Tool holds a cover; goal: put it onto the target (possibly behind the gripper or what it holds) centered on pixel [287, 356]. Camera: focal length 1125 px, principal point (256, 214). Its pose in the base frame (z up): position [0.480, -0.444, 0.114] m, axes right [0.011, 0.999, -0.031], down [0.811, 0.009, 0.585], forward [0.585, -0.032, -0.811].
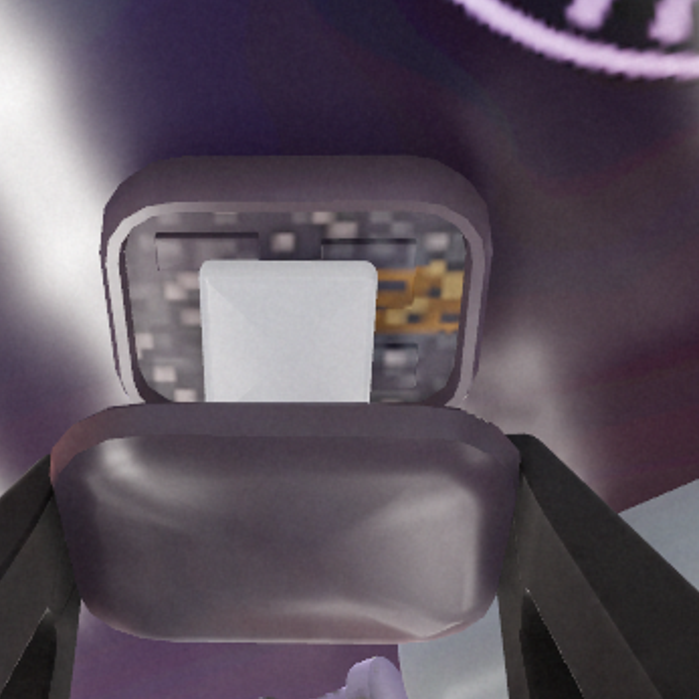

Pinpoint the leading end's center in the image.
(285, 520)
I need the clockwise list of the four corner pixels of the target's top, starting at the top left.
(196, 274), (379, 276), (369, 429), (204, 427)
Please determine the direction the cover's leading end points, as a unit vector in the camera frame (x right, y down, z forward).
[0.02, -0.65, 0.76]
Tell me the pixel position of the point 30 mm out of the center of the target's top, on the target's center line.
(284, 572)
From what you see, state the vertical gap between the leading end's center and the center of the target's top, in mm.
26.5
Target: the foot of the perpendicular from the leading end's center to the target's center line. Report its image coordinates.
(285, 542)
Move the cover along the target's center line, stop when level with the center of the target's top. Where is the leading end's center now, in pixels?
(287, 334)
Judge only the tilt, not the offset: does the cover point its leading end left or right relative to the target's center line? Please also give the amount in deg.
0°
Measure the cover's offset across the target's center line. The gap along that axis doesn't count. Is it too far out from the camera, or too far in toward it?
Too far in toward the camera, 3.3 mm.
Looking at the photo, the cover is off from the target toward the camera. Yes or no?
Yes
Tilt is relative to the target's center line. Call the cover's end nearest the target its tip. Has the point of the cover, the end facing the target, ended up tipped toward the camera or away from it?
Toward the camera
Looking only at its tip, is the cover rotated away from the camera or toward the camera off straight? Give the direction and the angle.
Toward the camera, 5°
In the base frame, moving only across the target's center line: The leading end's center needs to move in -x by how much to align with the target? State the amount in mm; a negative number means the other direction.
-3.3
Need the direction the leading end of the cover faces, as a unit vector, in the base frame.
[-0.08, 0.00, -1.00]
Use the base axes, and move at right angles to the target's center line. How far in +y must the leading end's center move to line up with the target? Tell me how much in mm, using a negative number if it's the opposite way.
0.0
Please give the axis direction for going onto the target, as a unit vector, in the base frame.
[0.00, 0.00, -1.00]
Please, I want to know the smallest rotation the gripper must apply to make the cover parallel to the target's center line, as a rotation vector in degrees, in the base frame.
[0, -5, 0]
